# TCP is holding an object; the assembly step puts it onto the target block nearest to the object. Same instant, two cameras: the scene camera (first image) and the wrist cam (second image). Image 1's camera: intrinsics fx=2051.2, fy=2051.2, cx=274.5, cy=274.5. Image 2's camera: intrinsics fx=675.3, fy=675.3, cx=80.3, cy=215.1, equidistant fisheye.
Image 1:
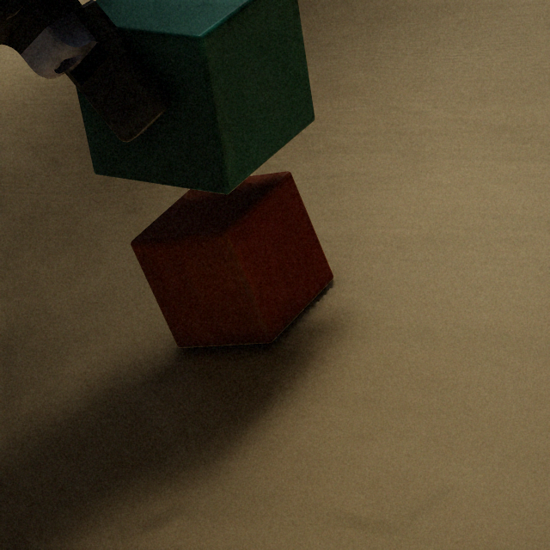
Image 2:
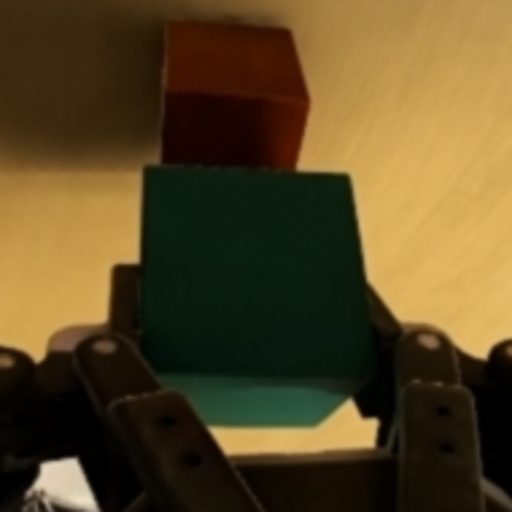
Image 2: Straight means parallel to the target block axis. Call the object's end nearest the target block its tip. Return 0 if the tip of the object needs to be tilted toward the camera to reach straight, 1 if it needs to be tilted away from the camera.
1
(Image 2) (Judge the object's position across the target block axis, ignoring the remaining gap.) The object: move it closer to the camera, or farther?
Closer
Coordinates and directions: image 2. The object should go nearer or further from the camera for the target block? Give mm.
Nearer, 7.2 mm.
